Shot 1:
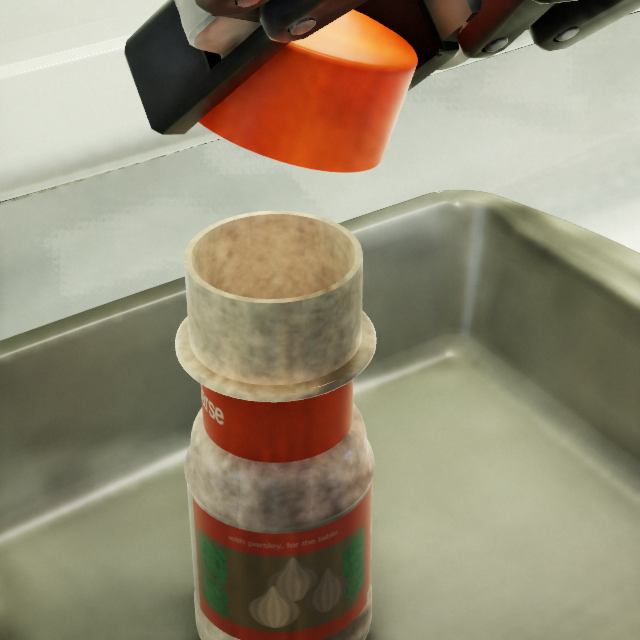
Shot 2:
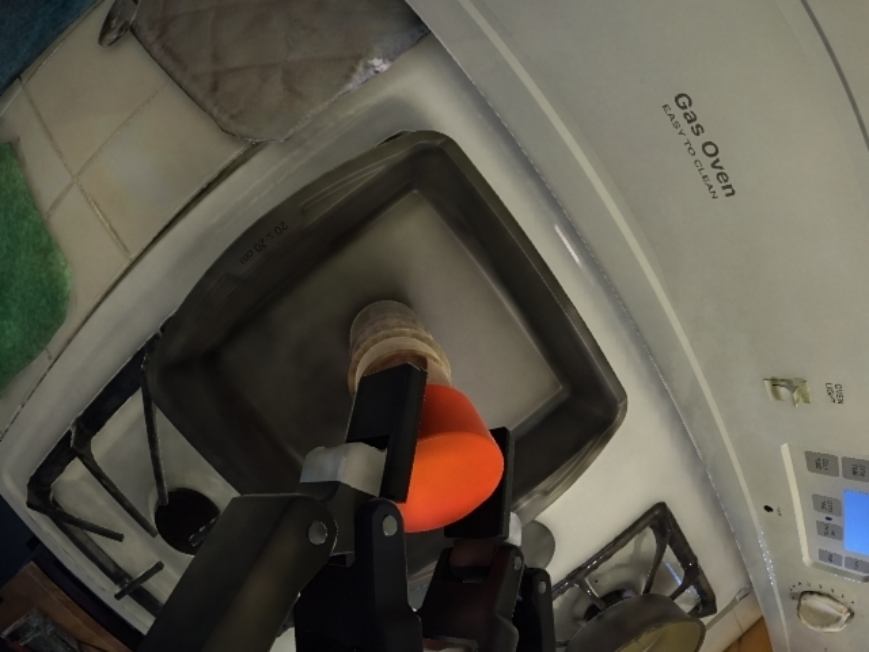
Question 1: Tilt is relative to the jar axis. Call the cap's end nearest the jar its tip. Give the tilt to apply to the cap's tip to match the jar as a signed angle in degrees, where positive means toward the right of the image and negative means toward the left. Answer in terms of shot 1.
+19°
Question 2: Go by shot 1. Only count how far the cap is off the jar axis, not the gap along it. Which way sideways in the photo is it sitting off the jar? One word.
right
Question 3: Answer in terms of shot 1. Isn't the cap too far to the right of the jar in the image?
Yes
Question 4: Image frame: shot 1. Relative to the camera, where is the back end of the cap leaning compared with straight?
Away from the camera
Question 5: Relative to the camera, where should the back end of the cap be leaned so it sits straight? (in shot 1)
Toward the camera
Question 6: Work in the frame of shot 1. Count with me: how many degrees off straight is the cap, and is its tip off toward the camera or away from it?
7 degrees, toward the camera.
